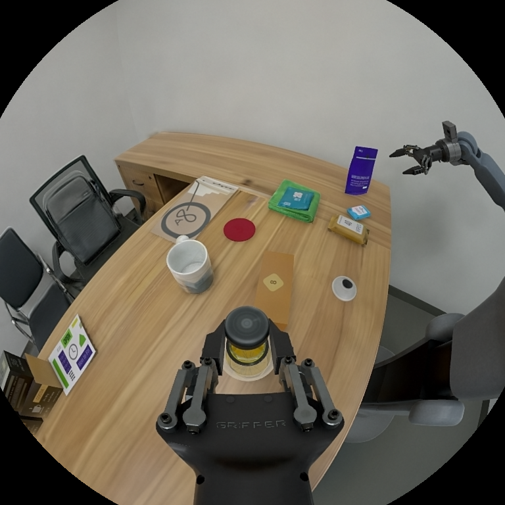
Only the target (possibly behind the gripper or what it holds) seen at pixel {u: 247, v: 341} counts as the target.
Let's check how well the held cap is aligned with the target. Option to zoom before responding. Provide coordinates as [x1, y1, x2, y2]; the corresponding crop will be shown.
[180, 280, 290, 390]
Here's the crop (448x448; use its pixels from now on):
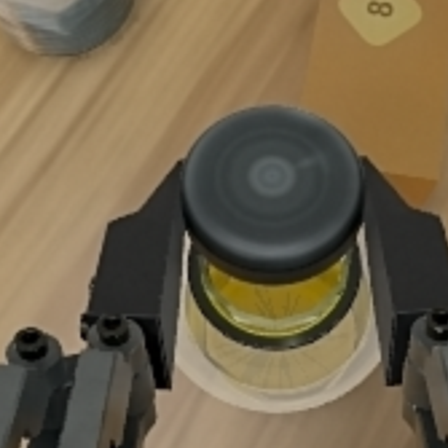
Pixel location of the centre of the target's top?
[274, 250]
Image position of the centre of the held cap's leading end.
[272, 203]
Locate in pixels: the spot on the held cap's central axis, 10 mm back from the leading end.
[272, 183]
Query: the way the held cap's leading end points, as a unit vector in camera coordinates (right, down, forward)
[-0.01, 0.75, 0.66]
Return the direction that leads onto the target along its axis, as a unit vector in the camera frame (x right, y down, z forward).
[-0.01, 0.60, 0.80]
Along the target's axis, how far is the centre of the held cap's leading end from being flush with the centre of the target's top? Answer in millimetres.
Hard to tell from nearly end-on: roughly 1 to 21 mm. A look from the side would help.
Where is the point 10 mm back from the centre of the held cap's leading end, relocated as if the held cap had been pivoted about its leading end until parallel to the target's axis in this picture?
[272, 191]
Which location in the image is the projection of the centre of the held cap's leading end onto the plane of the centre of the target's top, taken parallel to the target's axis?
[273, 208]
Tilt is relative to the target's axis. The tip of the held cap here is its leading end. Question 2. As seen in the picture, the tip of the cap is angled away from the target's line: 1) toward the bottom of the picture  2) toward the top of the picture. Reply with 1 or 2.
1
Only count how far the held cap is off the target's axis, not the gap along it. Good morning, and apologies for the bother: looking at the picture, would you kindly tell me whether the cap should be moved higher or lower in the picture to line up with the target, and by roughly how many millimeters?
Lower, by 10 mm
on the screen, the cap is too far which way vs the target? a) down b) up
b
